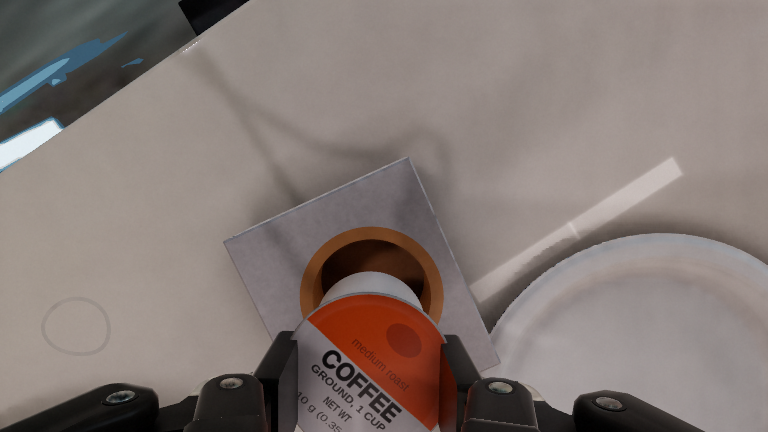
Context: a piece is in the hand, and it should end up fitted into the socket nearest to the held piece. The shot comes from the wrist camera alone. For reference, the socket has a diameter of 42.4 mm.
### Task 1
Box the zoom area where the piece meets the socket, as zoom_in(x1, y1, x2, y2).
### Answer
zoom_in(180, 132, 480, 432)
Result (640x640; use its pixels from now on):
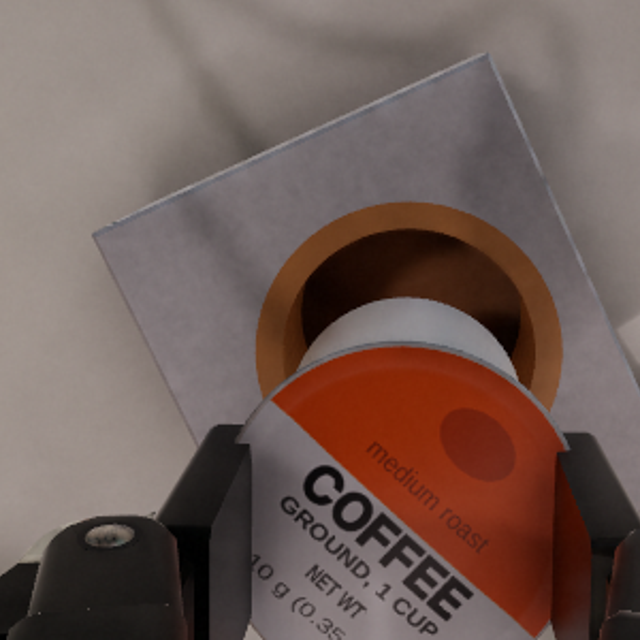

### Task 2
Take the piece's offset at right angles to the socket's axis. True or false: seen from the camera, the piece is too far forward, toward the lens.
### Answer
False

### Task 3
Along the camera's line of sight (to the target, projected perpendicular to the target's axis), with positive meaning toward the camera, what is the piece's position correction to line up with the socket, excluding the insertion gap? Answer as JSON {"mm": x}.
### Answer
{"mm": 8.6}
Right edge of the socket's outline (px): [535, 360]
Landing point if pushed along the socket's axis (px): [406, 403]
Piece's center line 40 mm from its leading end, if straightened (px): [401, 512]
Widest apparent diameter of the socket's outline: 253 px
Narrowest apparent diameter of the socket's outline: 245 px
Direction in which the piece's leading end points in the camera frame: [-0.01, -0.09, 1.00]
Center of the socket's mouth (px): [409, 354]
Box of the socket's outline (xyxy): [283, 229, 534, 475]
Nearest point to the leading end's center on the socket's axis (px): [408, 359]
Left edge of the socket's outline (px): [282, 347]
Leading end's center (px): [406, 410]
